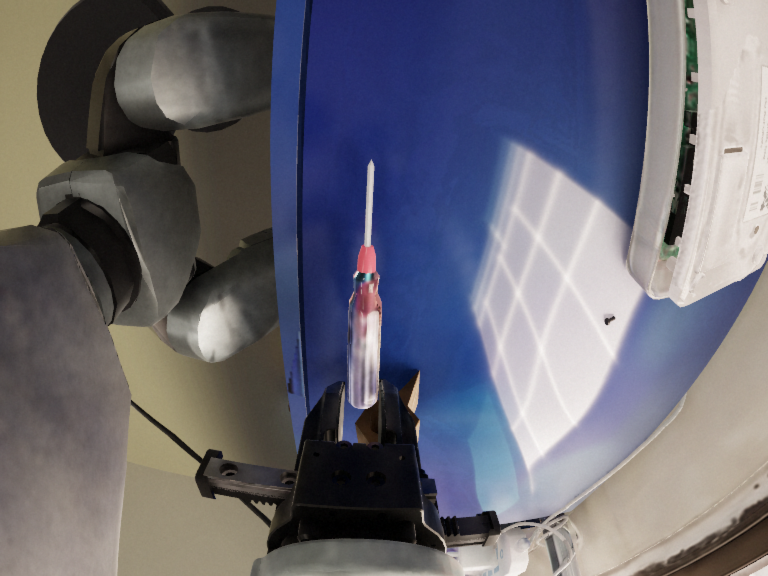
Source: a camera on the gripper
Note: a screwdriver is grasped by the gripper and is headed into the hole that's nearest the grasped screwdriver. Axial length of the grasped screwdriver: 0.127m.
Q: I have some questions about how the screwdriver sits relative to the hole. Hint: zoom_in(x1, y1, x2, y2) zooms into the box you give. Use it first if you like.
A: zoom_in(290, 250, 490, 450)
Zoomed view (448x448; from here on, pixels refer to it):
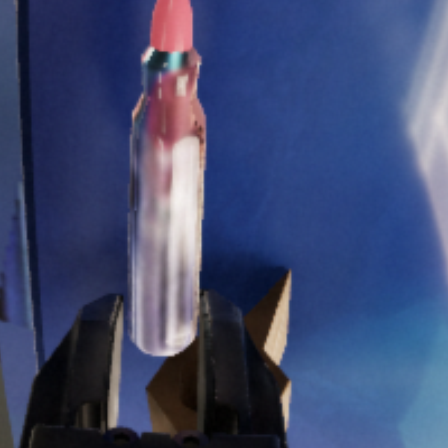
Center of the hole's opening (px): (218, 383)
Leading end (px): (161, 341)
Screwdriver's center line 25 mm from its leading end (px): (163, 260)
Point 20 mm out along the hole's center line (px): (216, 337)
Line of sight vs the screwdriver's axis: 49 degrees
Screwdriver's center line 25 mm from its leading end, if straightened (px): (154, 275)
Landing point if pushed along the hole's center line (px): (165, 372)

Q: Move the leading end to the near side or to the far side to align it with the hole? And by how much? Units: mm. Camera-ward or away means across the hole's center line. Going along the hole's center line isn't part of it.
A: Near side, 4.8 mm

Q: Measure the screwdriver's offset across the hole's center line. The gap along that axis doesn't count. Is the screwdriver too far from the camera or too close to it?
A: Too far from the camera, by 4.8 mm.

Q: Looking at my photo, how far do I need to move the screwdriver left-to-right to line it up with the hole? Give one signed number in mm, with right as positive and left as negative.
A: +13.4 mm

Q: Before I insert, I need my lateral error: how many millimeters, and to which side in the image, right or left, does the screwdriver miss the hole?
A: 13.4 mm, left

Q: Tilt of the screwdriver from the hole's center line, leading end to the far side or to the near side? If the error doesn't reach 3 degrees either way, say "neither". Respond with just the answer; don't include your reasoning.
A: Near side

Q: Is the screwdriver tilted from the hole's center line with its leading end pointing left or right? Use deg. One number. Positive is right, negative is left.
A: -5

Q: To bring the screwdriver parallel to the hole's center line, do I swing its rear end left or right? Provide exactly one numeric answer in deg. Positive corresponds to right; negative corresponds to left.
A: -5
